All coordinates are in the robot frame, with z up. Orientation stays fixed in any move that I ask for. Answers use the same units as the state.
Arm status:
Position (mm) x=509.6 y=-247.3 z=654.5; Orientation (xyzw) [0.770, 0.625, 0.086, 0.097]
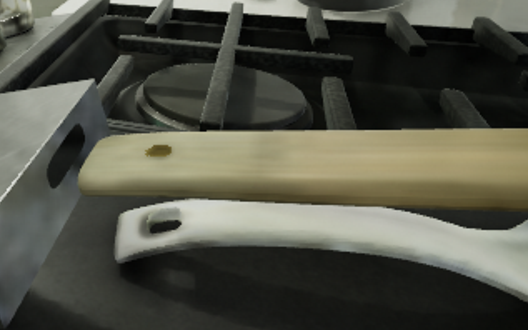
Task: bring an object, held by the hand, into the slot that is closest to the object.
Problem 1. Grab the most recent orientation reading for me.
[0.770, 0.625, 0.086, 0.097]
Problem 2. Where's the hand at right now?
x=509.6 y=-247.3 z=654.5
